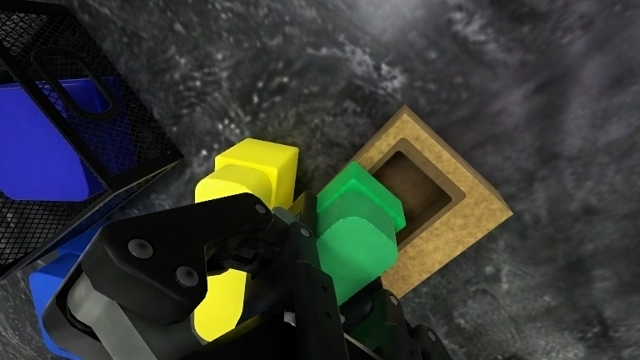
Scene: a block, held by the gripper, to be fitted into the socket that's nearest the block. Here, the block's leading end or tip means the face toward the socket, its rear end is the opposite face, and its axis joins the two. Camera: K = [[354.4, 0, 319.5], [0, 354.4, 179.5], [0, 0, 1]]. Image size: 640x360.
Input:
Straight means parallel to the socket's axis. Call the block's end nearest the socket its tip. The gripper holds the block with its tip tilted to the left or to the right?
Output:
The tip is tilted to the left.
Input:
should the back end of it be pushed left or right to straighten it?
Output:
left
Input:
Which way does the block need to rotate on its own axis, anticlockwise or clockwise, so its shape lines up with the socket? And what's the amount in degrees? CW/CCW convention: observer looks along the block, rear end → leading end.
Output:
anticlockwise, 2°
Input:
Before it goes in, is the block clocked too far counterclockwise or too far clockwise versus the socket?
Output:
clockwise
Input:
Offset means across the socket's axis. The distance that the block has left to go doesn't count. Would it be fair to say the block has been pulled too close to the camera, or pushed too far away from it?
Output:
pushed
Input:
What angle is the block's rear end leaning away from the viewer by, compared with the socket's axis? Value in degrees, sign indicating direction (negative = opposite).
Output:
4
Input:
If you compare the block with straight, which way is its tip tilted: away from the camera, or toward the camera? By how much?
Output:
Toward the camera, 4 degrees
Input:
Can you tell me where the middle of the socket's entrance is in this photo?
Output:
(375, 220)
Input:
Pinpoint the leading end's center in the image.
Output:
(332, 223)
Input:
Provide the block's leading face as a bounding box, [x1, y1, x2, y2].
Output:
[268, 159, 403, 276]
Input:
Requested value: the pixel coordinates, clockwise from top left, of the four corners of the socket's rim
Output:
(307, 238), (398, 148), (453, 199), (355, 280)
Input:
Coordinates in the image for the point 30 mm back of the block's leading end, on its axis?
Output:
(327, 263)
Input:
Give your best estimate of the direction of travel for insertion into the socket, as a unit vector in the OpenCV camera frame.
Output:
[0.21, -0.34, 0.92]
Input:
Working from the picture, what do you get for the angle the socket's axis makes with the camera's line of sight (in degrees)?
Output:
27°
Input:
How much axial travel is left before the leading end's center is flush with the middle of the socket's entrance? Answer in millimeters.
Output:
3.9 mm
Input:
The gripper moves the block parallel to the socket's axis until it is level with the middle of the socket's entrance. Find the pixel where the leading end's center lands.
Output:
(333, 220)
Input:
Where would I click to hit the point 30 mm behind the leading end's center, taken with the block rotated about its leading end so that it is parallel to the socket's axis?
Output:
(319, 256)
